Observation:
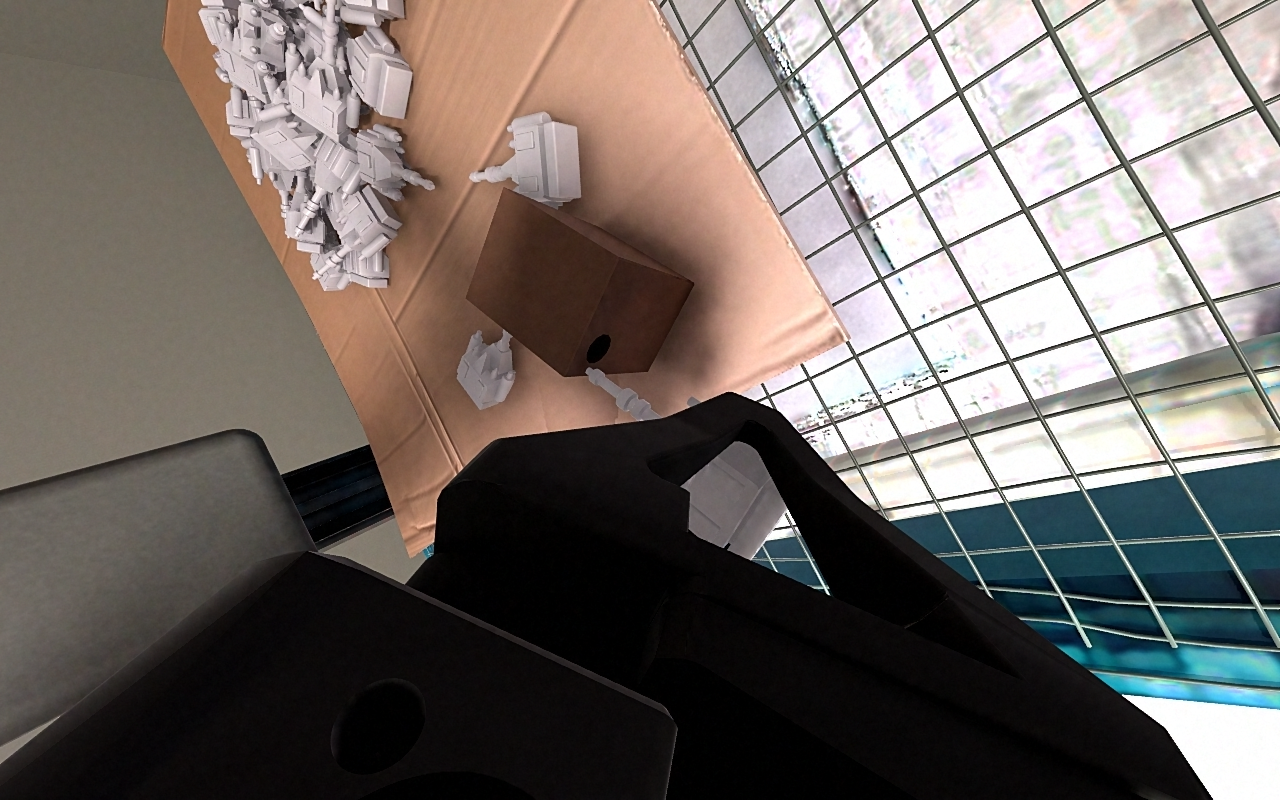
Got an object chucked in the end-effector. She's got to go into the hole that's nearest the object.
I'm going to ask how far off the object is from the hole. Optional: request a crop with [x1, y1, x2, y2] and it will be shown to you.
[530, 300, 670, 440]
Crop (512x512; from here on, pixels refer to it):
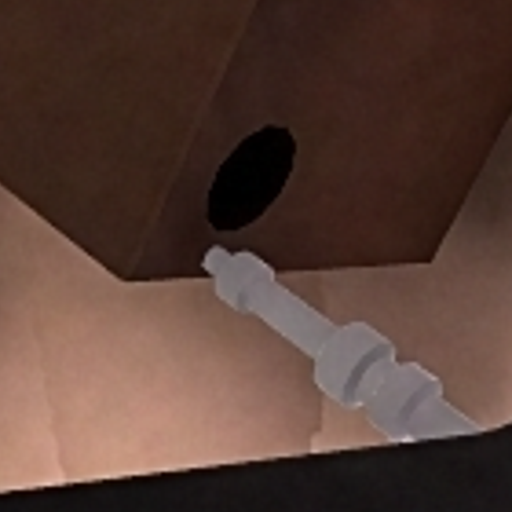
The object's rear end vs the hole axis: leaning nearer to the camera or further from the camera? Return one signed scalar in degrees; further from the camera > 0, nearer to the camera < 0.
-1
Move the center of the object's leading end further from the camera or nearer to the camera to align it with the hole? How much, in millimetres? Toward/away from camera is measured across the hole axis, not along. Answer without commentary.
0.2 mm further
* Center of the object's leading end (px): (212, 257)
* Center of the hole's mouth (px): (251, 179)
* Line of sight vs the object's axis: 59°
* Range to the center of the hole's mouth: 13.5 cm
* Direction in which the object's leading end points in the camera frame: [-0.74, -0.54, 0.40]
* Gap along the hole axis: 1.6 mm
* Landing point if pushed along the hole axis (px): (199, 247)
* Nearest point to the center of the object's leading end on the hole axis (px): (265, 189)
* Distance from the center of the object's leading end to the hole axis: 7.0 mm
